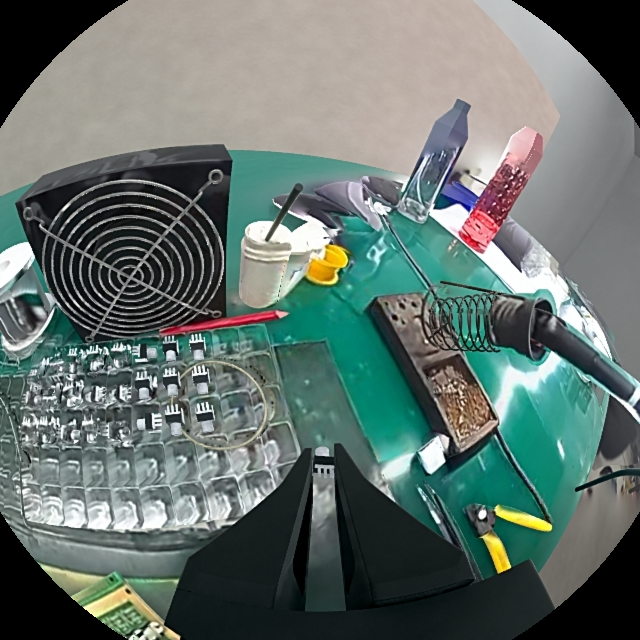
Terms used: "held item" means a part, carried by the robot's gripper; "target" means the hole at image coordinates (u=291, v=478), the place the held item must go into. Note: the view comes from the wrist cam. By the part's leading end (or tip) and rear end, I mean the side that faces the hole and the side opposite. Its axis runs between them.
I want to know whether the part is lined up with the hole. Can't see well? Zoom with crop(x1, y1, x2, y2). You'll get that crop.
crop(240, 410, 350, 520)
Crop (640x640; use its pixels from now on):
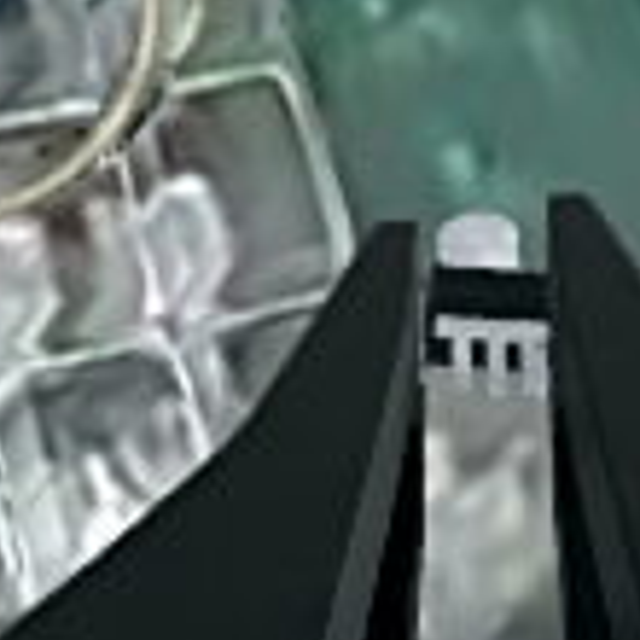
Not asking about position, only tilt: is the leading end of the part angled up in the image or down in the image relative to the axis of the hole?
down
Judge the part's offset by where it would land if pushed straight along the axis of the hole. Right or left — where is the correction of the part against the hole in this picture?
Left
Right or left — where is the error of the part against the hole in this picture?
Right
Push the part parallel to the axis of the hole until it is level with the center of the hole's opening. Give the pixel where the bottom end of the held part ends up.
[397, 375]
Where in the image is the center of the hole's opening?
[301, 400]
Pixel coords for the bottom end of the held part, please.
[467, 342]
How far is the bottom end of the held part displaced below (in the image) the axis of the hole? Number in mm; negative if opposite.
-3.1
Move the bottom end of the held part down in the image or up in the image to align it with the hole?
down
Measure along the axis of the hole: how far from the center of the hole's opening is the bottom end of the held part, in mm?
Unclear from nearly end-on: probably 22 to 38 mm. A side view would settle it.
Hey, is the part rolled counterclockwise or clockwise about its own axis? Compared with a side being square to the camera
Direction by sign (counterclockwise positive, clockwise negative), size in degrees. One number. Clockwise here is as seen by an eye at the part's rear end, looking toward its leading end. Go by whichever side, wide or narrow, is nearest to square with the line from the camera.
28
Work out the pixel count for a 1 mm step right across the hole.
10.5
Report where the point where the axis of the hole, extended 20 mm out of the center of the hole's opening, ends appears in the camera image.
[338, 381]
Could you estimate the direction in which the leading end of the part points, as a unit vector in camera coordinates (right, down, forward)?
[-0.22, 0.82, 0.53]
